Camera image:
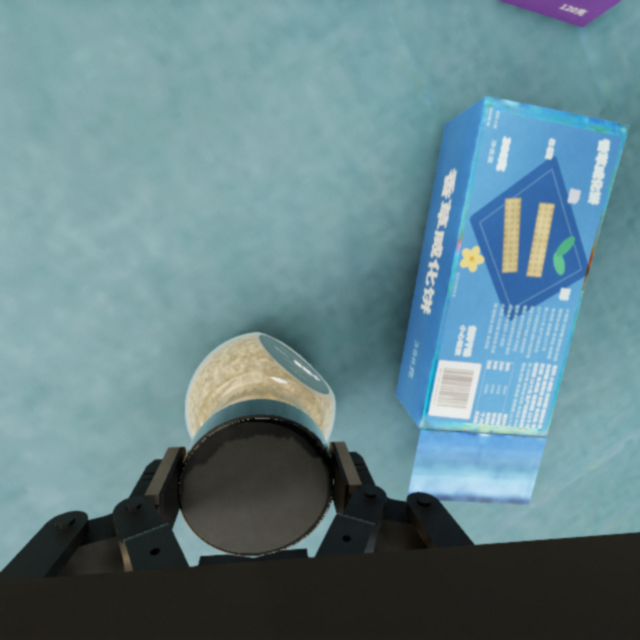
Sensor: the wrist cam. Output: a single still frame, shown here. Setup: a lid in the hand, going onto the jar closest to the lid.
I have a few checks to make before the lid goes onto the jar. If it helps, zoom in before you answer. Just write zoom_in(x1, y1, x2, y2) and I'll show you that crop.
zoom_in(150, 340, 400, 590)
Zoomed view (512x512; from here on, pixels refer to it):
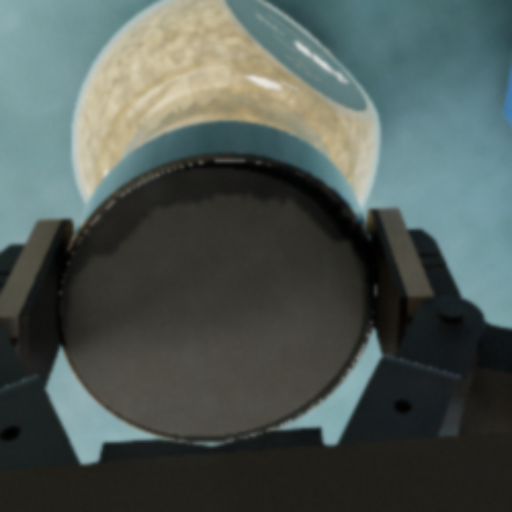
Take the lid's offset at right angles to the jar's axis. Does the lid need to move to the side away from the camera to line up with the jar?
Yes
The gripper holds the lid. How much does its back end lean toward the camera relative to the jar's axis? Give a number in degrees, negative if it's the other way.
1
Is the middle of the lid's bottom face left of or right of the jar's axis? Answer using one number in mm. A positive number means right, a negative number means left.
0.5
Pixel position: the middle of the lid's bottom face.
[224, 255]
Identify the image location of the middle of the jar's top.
[224, 222]
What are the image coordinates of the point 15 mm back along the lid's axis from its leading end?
[222, 295]
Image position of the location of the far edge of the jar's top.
[217, 327]
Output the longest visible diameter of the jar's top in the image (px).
237 px
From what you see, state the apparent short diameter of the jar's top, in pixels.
212 px
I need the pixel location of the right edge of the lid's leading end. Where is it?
[366, 257]
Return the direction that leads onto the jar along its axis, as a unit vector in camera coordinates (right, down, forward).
[-0.12, -0.19, 0.97]
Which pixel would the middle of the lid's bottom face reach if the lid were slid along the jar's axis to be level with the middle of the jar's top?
[227, 201]
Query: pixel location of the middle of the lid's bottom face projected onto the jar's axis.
[220, 279]
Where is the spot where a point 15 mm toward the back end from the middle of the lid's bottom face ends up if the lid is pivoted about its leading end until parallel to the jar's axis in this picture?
[221, 296]
